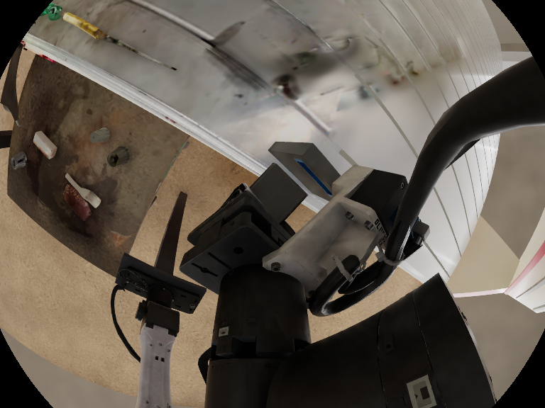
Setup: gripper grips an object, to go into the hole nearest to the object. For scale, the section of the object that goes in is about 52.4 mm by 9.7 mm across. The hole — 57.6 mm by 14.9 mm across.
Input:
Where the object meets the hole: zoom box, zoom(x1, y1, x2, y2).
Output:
zoom(240, 110, 370, 240)
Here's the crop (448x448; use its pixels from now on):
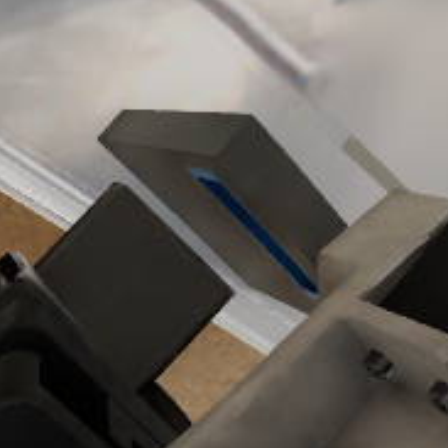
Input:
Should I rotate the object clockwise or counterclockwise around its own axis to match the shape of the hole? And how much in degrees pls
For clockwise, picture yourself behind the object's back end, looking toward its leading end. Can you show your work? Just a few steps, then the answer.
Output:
Across its leading end, its midline runs from (120, 182) to (229, 289)
Matched to the hole, that would run from (120, 182) to (229, 289)
So it's rolled about 0°
Final answer: 0°
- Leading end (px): (177, 238)
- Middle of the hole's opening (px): (265, 239)
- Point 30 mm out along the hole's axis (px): (205, 313)
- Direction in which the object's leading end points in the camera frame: [0.65, -0.76, -0.01]
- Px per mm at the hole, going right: 3.2
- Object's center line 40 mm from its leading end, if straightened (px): (94, 338)
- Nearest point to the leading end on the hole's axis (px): (230, 283)
